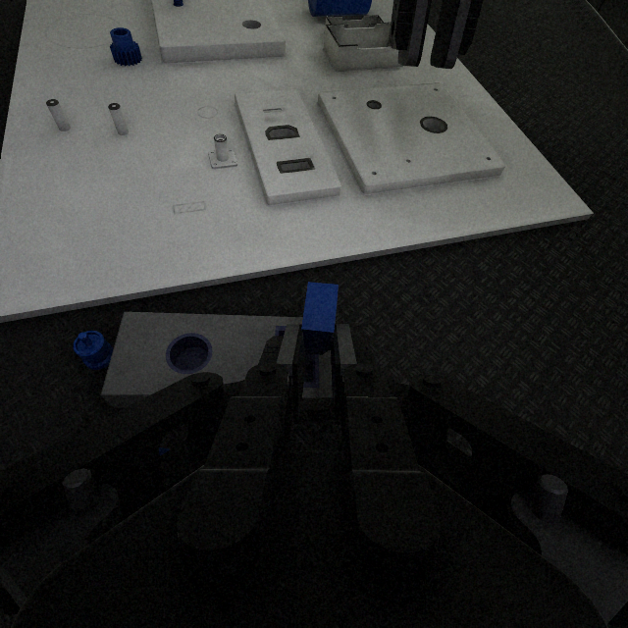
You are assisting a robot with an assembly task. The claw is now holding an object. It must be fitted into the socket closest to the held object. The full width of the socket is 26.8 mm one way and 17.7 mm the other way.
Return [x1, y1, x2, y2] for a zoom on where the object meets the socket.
[240, 270, 390, 420]
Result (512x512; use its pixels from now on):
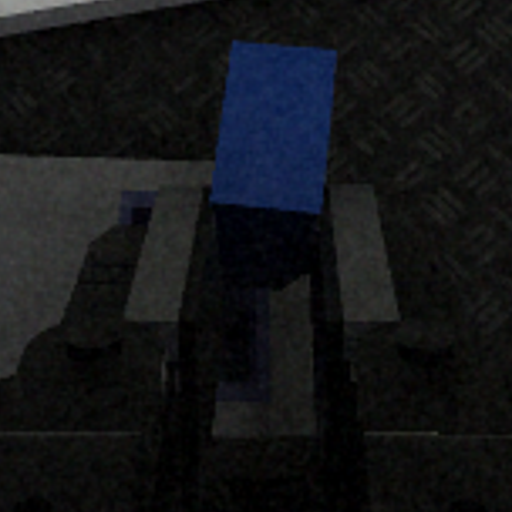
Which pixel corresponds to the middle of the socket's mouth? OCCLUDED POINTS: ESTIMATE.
[192, 292]
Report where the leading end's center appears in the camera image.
[273, 229]
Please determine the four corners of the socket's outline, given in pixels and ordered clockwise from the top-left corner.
[132, 207], [254, 210], [257, 382], [126, 380]
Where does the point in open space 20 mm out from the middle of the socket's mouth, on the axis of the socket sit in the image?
[200, 224]
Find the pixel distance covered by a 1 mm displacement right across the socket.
7.1
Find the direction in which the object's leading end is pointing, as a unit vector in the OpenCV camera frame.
[0.01, 0.48, 0.88]
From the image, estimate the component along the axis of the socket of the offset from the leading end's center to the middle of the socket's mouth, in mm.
20
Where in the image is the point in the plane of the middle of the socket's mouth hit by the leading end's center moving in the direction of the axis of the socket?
[259, 296]
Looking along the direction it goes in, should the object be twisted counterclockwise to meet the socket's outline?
Yes.
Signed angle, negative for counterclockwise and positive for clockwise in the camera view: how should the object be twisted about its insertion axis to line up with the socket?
-7°
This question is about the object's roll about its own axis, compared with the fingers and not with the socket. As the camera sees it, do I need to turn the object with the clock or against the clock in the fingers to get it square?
against
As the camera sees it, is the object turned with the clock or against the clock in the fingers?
with
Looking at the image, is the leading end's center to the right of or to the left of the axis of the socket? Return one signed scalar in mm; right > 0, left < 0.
9
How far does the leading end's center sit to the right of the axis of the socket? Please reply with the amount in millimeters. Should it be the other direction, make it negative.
9
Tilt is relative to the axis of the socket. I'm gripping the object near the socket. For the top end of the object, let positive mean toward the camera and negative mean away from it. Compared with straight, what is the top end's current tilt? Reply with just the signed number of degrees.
4
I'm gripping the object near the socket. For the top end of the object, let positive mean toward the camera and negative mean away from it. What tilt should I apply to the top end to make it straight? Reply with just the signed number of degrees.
-4
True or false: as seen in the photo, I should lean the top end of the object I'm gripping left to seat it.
False
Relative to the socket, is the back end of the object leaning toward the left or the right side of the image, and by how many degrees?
Toward the left side, 5 degrees
